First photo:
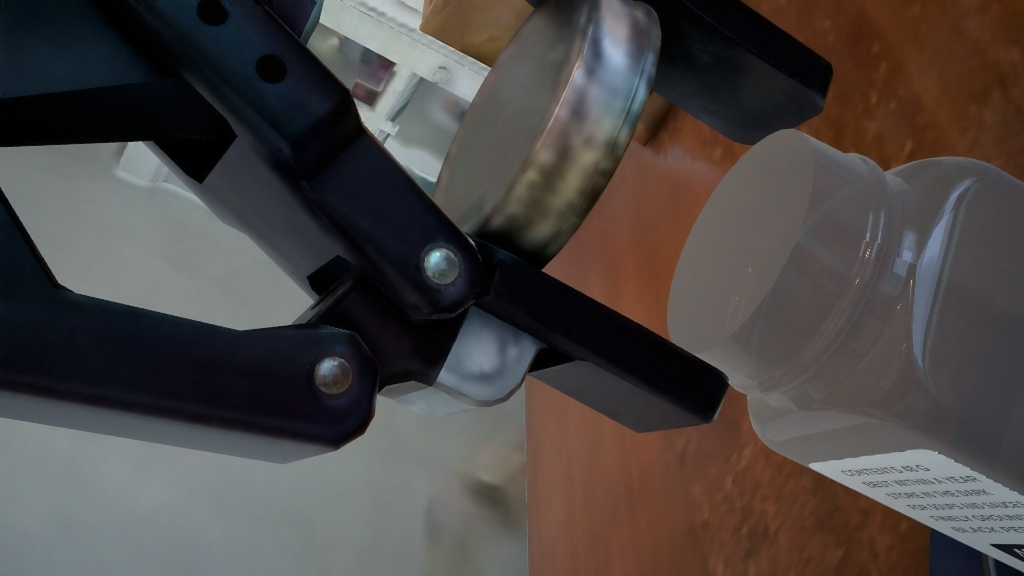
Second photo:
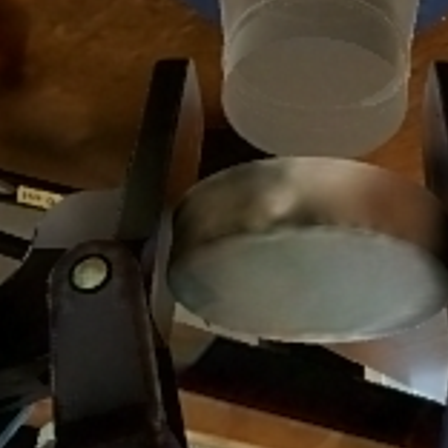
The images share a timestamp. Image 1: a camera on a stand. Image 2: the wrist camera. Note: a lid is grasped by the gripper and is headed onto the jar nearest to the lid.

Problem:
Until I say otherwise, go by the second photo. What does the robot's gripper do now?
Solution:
Tilt the lid's tail end 4 degrees towards the camera, pivoting on its leading end. Then slide it straight on.
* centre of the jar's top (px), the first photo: (735, 239)
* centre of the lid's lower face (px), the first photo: (567, 149)
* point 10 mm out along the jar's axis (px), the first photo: (677, 209)
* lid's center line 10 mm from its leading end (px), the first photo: (507, 115)
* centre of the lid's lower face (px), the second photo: (312, 232)
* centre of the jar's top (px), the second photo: (314, 107)
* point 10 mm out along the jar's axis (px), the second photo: (312, 146)
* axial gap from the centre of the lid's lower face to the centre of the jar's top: 28.4 mm
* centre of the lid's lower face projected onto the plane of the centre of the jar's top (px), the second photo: (317, 106)
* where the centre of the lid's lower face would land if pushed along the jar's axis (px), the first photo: (734, 237)

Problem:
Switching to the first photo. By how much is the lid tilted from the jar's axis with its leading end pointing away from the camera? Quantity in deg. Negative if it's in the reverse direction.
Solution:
3

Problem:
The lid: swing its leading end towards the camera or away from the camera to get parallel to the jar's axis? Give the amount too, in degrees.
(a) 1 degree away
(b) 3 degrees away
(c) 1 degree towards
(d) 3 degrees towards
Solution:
d
